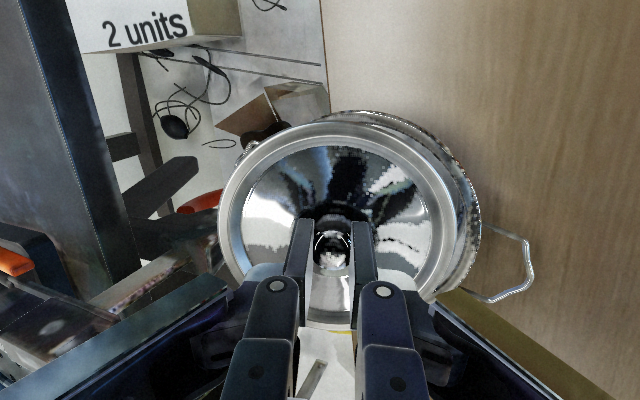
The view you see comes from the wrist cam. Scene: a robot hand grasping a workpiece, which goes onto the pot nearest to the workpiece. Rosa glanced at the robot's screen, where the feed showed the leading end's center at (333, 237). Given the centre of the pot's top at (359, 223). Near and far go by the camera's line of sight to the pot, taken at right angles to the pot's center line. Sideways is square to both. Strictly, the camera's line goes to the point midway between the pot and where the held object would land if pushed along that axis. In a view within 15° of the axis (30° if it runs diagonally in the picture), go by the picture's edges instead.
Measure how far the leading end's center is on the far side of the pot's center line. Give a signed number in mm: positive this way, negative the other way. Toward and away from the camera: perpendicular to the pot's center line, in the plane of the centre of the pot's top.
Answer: 3.8
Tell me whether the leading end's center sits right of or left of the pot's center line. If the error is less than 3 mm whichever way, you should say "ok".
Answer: Left
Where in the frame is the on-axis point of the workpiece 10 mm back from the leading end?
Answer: (332, 249)
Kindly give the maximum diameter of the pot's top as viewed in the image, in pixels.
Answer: 227
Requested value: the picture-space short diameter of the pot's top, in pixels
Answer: 193
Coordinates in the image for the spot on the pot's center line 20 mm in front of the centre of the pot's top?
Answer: (343, 244)
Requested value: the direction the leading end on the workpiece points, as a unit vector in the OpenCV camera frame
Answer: [0.09, -0.41, 0.91]
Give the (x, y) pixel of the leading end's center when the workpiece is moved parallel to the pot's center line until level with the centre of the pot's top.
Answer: (345, 221)
